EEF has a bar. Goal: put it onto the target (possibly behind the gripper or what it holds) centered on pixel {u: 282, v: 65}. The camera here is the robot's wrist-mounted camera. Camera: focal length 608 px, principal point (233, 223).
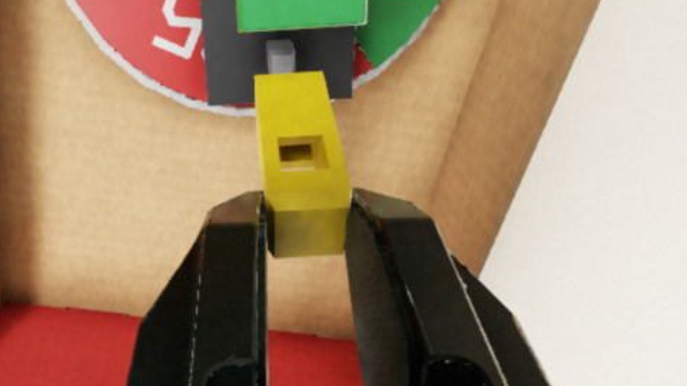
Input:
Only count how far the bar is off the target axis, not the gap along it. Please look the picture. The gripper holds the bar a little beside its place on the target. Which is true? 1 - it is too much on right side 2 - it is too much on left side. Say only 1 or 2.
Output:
2
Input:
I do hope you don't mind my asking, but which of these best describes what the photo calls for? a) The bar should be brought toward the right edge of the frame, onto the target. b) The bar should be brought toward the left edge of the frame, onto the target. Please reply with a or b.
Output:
a
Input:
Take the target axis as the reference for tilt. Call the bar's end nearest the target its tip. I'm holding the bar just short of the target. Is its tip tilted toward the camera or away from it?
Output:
Toward the camera.
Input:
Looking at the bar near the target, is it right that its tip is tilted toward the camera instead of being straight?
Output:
Yes
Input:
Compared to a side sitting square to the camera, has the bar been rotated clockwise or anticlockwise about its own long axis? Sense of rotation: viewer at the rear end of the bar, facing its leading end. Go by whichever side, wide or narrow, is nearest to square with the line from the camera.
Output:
clockwise
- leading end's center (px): (288, 101)
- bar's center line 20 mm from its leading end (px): (298, 162)
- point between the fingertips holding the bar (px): (302, 200)
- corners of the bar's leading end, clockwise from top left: (254, 74), (322, 70), (319, 125), (256, 129)
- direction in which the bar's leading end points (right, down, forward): [-0.03, -0.72, 0.70]
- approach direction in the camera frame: [-0.01, -0.51, 0.86]
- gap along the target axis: 25 mm
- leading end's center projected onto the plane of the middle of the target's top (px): (279, 66)
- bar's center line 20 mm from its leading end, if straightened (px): (297, 137)
